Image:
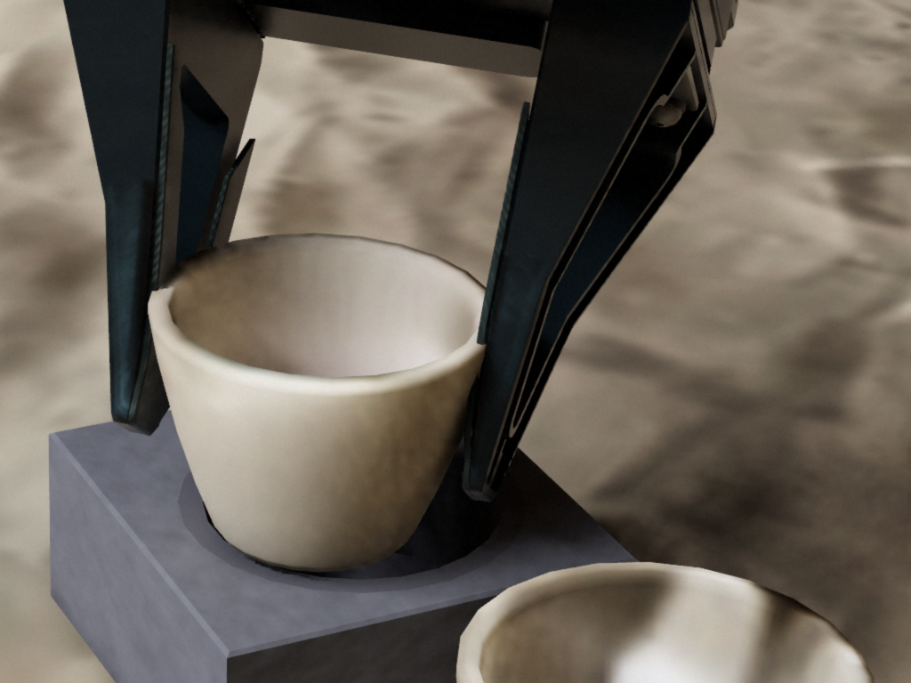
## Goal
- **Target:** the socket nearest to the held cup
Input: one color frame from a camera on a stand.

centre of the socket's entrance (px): (352, 501)
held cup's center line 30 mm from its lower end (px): (322, 357)
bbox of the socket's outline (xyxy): [202, 429, 500, 579]
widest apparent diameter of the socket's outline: 298 px
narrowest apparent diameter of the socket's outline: 149 px
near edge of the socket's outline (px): (350, 579)
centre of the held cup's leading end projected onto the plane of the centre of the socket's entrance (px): (313, 528)
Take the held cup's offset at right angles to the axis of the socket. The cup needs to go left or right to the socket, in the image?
Right
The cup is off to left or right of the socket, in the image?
Left
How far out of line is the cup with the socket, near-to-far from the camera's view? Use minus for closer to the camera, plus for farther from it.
-9 mm
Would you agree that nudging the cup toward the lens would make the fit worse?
Yes
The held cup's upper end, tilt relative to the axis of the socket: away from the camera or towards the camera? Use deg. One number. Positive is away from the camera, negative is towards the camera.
0
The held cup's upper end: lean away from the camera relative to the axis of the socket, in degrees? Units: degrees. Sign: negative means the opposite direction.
0
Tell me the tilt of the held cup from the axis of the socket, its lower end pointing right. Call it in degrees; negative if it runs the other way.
-1
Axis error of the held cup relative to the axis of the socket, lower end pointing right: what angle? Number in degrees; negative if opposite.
-1
